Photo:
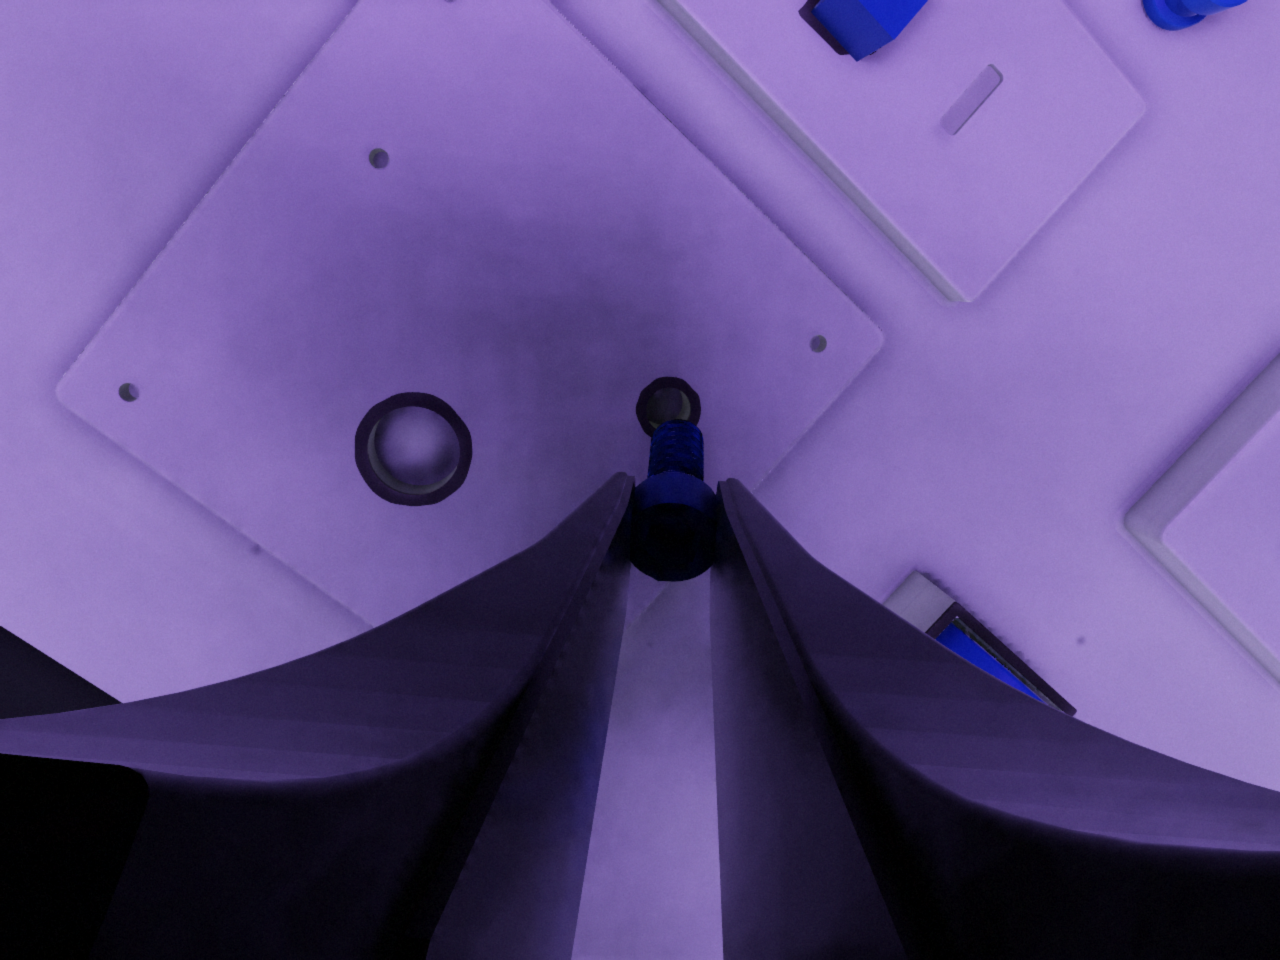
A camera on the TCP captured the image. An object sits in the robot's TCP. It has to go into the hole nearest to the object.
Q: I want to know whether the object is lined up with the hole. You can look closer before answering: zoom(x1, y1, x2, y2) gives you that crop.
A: zoom(510, 370, 770, 630)
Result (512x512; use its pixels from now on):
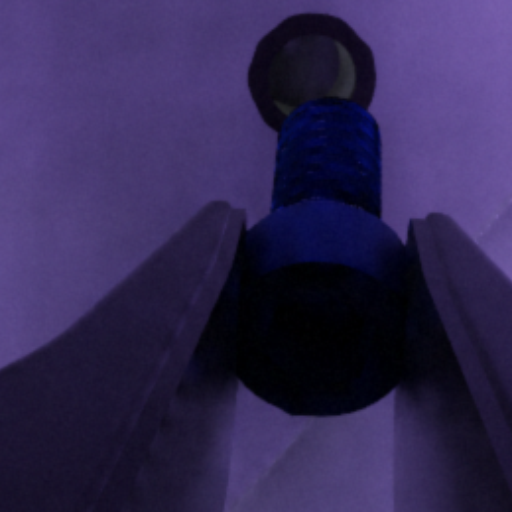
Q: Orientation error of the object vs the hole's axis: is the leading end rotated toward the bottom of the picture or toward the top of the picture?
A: up
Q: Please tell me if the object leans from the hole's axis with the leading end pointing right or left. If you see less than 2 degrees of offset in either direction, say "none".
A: right
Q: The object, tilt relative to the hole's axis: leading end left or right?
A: right
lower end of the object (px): (329, 138)
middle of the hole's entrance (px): (312, 79)
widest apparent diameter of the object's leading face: 103 px
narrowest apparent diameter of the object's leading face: 90 px
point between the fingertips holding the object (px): (315, 250)
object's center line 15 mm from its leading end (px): (324, 237)
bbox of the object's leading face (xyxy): [278, 93, 380, 183]
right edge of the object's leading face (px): (382, 142)
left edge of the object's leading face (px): (277, 135)
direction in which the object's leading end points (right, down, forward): [0.06, -0.52, 0.85]
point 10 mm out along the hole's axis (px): (329, 95)
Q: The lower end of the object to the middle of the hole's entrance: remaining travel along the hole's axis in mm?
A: Can't tell exactly from nearly end-on: about 16 to 34 mm. A side view would help.
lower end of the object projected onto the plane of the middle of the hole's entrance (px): (276, 78)
